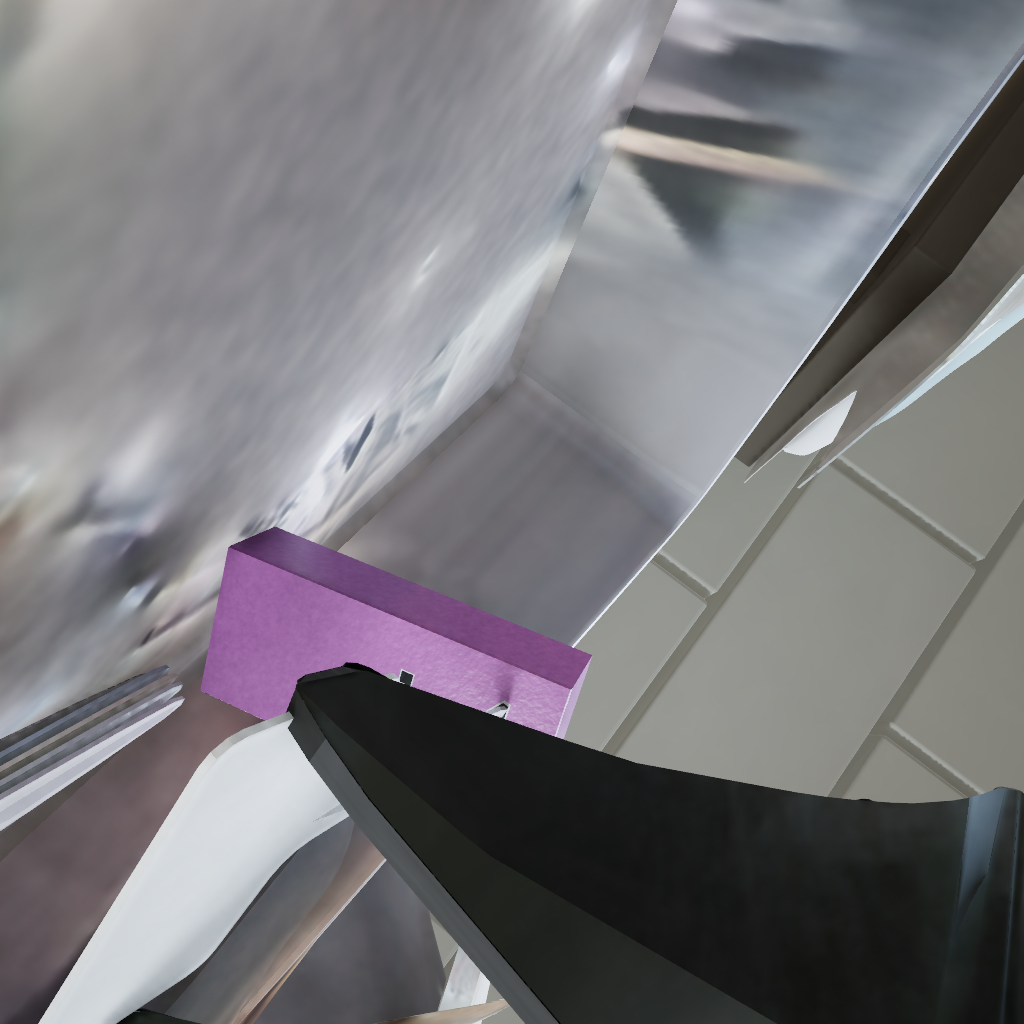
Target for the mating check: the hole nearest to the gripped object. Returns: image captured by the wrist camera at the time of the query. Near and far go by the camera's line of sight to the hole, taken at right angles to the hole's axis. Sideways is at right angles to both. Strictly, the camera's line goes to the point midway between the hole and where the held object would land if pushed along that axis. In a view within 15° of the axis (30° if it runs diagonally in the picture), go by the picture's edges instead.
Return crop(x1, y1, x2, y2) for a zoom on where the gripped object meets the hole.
crop(450, 650, 550, 750)
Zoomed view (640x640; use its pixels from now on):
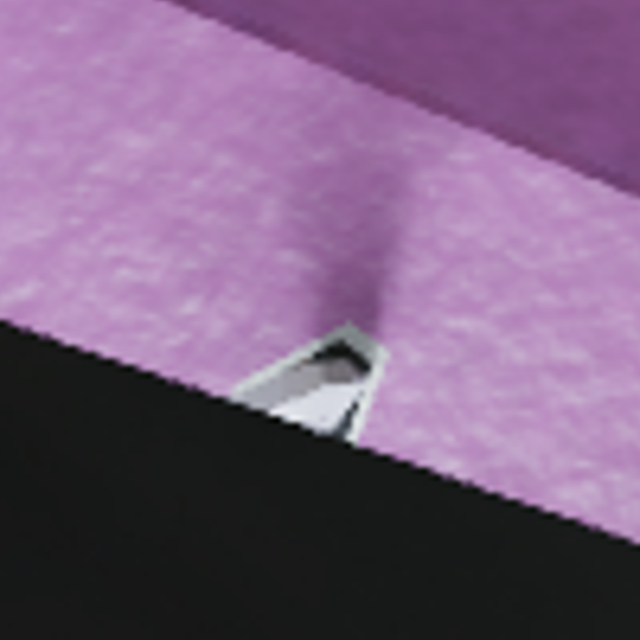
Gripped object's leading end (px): [341, 392]
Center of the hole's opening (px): [290, 427]
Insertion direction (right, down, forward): [0.30, -0.22, 0.93]
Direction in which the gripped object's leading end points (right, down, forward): [0.45, -0.06, 0.89]
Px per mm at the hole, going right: 30.8

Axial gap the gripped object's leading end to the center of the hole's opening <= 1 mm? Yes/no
Yes
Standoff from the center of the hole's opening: 0.4 mm
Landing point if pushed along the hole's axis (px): [345, 387]
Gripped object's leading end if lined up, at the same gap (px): [287, 433]

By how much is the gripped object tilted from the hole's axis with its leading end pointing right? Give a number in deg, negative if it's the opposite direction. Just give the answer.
12

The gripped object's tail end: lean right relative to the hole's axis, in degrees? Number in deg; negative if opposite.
-12

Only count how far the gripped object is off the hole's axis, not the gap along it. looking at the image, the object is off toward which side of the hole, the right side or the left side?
the right side

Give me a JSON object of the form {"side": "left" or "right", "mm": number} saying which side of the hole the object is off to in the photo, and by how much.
{"side": "right", "mm": 0.6}

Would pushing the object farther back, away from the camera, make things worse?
No

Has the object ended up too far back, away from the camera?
No
